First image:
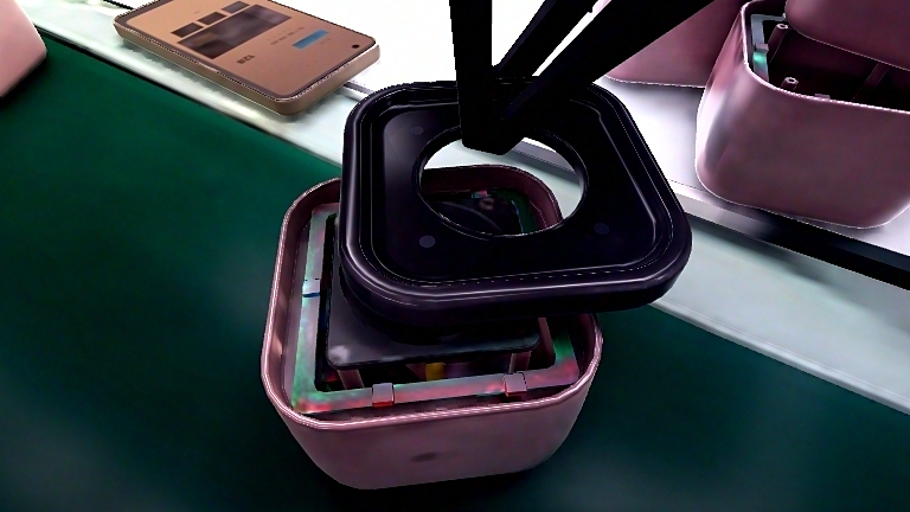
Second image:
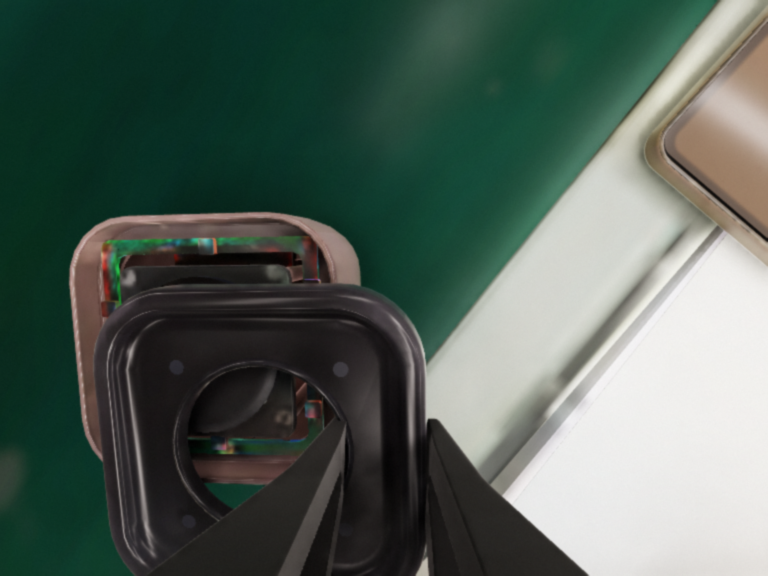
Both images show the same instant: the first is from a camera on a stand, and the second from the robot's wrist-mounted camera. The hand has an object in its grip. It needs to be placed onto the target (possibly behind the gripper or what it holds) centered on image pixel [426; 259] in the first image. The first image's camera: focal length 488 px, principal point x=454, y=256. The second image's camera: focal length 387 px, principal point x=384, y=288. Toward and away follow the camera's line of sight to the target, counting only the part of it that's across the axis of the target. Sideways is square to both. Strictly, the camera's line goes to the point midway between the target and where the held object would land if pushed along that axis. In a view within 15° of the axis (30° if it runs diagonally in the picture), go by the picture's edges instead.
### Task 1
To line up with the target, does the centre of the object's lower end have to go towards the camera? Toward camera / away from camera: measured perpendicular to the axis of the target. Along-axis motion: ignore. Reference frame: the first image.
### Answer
yes
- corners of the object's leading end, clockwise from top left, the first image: x=349, y=105, x=603, y=92, x=712, y=302, x=338, y=335
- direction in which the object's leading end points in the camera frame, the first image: [-0.01, 0.62, 0.78]
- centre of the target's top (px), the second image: x=198, y=356
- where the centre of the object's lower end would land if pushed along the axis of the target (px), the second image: x=272, y=434
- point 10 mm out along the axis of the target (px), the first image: x=424, y=234
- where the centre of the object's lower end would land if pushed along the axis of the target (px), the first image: x=499, y=196
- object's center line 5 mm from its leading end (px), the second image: x=260, y=449
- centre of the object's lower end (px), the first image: x=499, y=187
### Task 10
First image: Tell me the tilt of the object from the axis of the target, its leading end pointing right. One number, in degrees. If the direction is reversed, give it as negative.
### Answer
-1
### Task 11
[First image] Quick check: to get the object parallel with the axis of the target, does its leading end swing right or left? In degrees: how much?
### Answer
right, 1 deg
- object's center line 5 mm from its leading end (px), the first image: x=501, y=174
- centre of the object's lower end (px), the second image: x=267, y=440
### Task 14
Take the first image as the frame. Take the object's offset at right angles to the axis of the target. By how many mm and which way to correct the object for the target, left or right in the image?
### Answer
20 mm left
